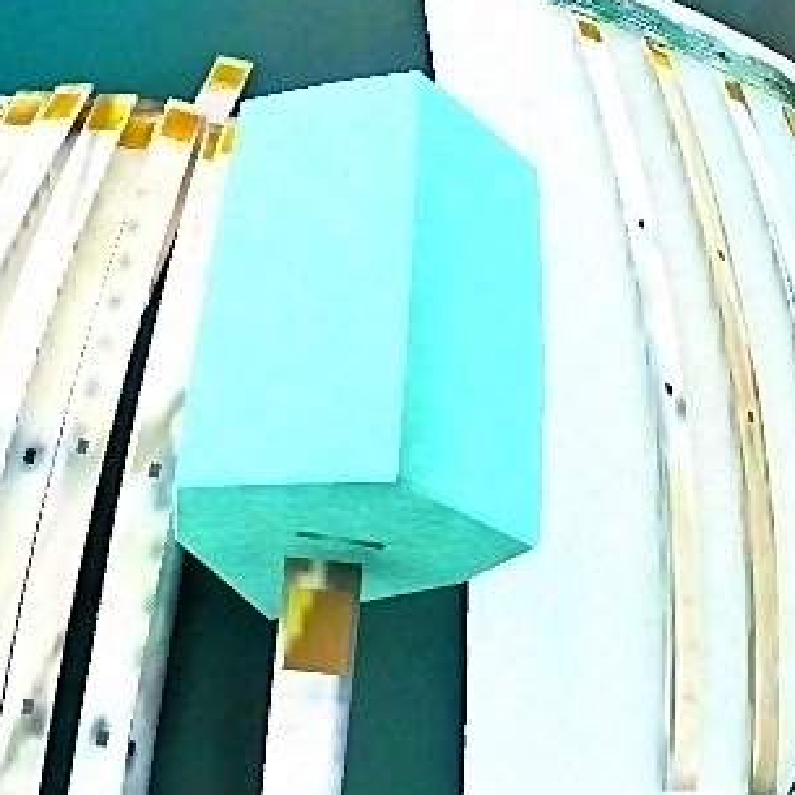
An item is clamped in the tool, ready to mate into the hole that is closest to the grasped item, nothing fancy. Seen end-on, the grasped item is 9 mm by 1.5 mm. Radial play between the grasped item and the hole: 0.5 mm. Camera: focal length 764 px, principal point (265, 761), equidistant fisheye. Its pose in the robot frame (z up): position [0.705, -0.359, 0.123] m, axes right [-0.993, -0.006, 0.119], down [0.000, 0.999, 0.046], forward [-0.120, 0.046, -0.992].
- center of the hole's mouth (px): (342, 540)
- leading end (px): (324, 561)
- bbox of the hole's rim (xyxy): [294, 530, 390, 550]
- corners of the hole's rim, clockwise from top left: (298, 530), (390, 544), (384, 550), (294, 535)
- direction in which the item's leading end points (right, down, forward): [0.09, -0.99, -0.12]
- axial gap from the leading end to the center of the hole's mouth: 1.1 mm
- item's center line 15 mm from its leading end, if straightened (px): (310, 689)
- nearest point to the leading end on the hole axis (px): (341, 550)
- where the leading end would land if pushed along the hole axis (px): (325, 551)
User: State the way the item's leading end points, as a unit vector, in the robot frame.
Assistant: [-0.08, -0.99, 0.08]
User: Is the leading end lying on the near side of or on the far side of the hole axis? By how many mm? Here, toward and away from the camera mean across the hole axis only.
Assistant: far side, 5.9 mm
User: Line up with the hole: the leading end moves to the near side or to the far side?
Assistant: near side
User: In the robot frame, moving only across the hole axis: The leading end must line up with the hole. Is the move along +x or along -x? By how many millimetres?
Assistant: -x, 0.7 mm
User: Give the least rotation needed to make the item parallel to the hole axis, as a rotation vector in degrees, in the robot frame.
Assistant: [5, -1, -2]
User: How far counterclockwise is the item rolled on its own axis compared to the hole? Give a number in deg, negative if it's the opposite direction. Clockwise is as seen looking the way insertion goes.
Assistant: +6
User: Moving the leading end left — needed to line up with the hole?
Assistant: no
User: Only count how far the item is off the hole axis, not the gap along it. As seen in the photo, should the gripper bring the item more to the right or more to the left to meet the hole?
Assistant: It should bring it more to the right.
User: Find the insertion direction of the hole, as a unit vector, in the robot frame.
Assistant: [-0.11, -0.99, 0.00]
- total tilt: 5°
